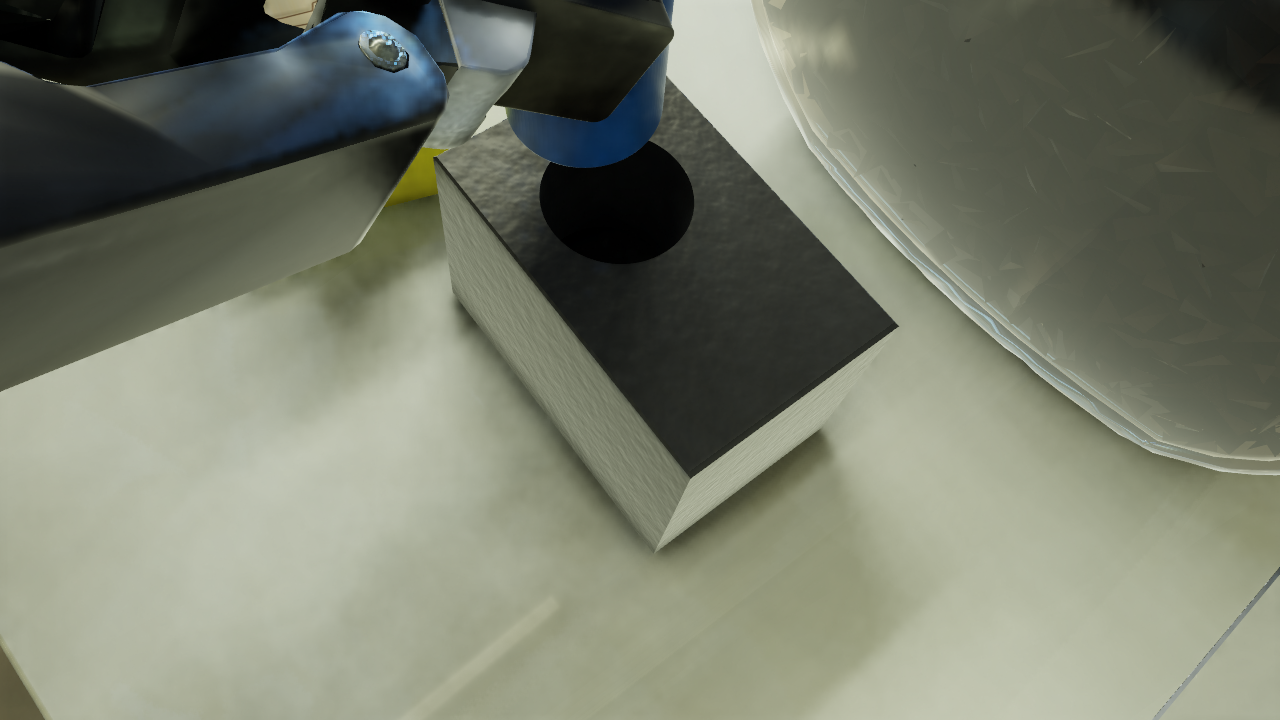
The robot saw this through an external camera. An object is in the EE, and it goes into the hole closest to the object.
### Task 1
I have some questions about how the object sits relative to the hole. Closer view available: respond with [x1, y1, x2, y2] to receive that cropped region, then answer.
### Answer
[400, 0, 820, 420]
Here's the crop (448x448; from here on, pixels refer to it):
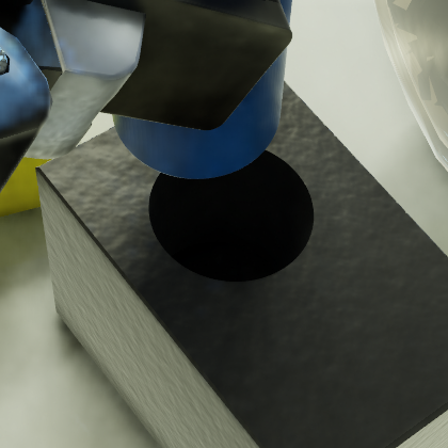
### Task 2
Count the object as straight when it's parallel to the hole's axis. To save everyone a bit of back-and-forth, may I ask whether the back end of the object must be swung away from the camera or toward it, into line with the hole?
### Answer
Away
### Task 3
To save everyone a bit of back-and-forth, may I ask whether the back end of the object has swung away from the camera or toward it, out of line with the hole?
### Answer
Toward
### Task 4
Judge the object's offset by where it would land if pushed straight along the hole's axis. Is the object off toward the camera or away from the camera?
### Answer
away from the camera
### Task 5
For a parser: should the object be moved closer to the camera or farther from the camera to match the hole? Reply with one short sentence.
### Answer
It should be moved closer to the camera.
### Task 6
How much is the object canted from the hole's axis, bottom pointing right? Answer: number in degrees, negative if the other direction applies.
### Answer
3
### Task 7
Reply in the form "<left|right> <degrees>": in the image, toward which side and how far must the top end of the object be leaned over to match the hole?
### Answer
right 3
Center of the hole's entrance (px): [231, 209]
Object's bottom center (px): [196, 109]
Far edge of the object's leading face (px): [204, 41]
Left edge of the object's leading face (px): [112, 101]
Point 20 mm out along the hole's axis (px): [241, 142]
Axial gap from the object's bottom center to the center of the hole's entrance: 17.9 mm
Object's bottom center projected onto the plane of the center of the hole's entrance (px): [191, 171]
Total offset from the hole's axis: 11.2 mm
